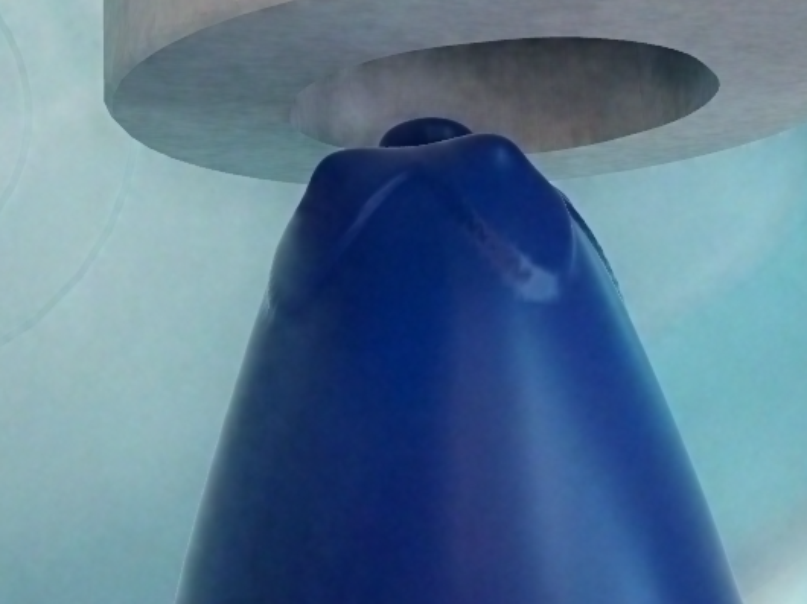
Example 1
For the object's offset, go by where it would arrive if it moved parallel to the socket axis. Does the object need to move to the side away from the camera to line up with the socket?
No

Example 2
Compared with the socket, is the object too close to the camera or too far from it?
Too far

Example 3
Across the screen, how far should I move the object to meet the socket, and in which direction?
5.5 mm to the right

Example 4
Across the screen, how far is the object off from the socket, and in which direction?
5.5 mm to the left

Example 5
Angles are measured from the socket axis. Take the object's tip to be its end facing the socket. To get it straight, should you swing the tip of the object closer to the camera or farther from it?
closer
